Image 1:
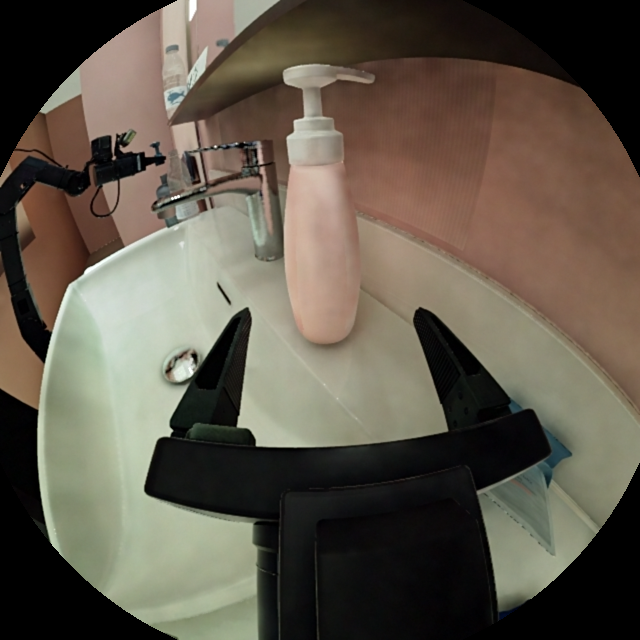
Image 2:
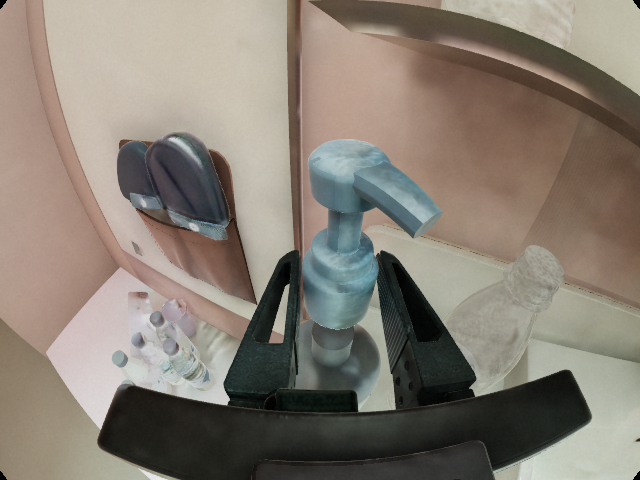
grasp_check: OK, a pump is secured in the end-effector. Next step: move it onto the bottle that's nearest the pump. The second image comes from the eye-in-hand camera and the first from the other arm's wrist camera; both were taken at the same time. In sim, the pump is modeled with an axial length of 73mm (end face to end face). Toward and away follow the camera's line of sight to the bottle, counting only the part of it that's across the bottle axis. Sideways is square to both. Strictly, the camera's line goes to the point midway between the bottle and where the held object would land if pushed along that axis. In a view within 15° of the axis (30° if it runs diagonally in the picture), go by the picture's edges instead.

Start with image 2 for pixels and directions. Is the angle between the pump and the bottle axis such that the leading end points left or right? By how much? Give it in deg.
Right, 0.2 degrees
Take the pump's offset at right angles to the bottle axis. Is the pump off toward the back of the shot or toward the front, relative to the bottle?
Toward the front
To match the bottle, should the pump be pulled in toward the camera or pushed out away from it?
Pushed out
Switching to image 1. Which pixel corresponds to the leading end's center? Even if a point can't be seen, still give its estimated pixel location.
(160, 164)
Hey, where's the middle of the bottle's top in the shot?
(163, 174)
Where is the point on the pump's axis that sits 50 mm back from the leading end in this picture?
(156, 149)
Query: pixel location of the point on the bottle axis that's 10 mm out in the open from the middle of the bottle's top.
(162, 171)
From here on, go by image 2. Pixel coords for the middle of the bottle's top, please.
(333, 331)
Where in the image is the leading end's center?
(336, 301)
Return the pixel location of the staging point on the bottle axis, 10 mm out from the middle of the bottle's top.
(334, 322)
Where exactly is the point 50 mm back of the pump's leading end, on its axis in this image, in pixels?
(345, 212)
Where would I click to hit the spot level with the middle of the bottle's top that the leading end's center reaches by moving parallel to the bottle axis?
(332, 333)
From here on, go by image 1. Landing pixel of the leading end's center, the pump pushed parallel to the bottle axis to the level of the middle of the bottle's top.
(162, 174)
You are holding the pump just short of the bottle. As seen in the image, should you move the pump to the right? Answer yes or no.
Yes
